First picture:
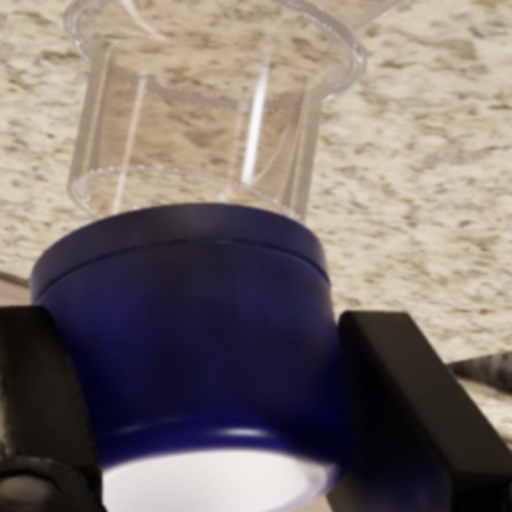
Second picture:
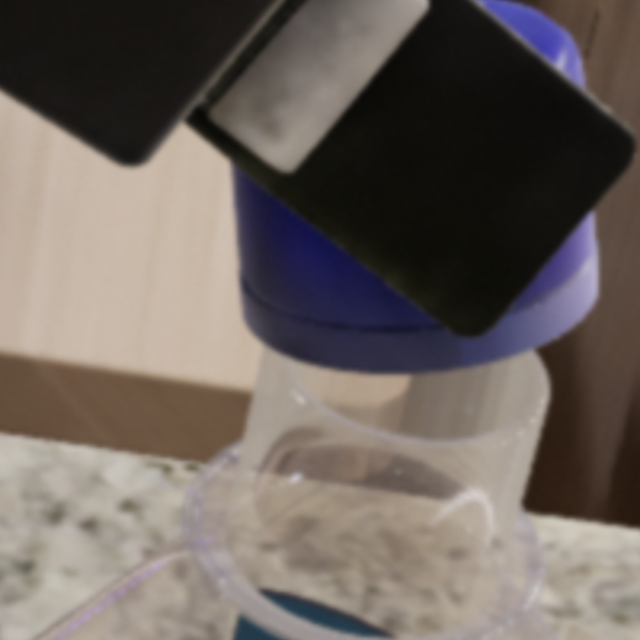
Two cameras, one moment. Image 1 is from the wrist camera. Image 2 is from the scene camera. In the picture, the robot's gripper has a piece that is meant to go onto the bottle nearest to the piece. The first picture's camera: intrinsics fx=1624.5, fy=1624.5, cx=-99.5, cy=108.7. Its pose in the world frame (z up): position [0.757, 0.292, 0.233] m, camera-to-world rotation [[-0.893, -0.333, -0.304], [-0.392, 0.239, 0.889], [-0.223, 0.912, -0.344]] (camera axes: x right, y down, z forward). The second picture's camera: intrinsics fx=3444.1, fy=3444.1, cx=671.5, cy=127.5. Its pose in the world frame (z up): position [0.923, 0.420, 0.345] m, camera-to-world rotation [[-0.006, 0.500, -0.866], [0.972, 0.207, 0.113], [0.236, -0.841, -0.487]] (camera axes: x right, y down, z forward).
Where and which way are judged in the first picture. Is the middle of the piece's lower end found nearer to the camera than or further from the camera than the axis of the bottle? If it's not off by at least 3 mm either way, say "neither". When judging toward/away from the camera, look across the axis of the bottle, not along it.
neither

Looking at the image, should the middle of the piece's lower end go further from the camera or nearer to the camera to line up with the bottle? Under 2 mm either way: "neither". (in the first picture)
neither

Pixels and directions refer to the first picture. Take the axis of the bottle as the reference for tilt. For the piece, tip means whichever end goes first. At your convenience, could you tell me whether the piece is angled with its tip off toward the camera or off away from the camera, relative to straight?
Away

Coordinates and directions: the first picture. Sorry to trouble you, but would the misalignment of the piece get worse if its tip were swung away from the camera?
Yes

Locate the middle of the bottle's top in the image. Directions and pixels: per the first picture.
(183, 209)

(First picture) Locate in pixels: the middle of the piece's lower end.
(175, 271)

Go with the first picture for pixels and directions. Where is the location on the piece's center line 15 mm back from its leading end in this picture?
(192, 406)

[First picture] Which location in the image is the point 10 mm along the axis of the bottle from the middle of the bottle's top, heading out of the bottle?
(168, 299)

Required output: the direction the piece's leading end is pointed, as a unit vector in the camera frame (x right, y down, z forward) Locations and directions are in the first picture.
[-0.02, -0.85, 0.53]

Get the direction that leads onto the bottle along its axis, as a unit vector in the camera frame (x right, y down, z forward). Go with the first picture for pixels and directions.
[0.22, -0.91, 0.34]

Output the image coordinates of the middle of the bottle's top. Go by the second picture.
(408, 364)

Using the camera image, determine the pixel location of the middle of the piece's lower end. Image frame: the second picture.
(421, 298)

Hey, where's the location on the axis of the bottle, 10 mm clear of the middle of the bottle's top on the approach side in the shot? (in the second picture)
(431, 270)

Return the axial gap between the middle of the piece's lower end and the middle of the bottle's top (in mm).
6.9

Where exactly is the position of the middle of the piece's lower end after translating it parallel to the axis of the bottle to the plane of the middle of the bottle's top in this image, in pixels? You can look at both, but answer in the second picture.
(405, 363)

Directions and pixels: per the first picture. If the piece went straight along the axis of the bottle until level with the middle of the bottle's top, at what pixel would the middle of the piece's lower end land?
(186, 209)

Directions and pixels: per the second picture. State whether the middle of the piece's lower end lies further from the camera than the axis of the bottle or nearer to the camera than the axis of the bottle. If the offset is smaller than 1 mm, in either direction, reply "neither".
neither

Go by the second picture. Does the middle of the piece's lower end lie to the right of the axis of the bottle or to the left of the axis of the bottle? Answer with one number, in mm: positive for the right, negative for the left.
-0.3

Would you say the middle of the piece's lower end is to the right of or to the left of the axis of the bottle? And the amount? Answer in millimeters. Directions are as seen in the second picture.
0.3 mm left
